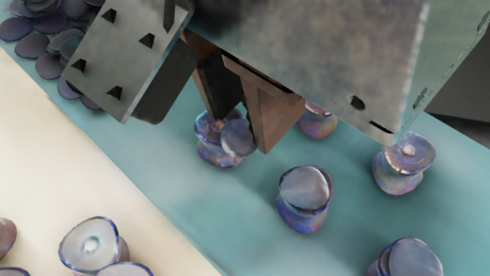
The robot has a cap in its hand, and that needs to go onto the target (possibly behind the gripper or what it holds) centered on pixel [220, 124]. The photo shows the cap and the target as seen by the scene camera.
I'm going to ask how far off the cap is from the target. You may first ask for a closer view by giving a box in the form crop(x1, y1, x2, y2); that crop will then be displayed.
crop(140, 70, 320, 250)
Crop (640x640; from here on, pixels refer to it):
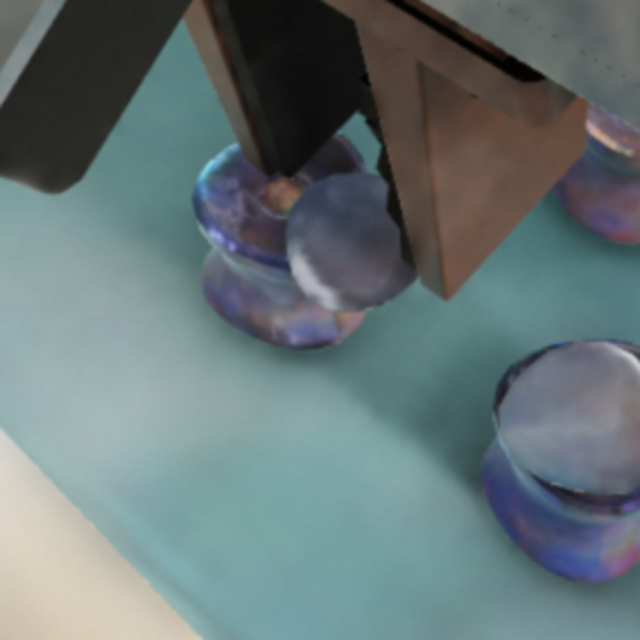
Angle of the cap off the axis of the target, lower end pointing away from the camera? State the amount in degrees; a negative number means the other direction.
+1
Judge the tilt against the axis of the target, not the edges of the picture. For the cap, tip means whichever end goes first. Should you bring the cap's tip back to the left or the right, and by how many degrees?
The left, 9°
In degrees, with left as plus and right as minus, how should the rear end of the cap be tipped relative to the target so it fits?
-9°
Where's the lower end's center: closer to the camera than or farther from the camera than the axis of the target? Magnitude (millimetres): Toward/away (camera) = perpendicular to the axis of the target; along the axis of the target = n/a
closer, 9.7 mm
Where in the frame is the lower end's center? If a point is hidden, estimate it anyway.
x=362, y=241
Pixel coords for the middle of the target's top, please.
x=287, y=191
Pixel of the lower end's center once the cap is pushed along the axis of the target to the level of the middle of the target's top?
x=362, y=253
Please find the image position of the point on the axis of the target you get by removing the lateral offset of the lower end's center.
x=286, y=180
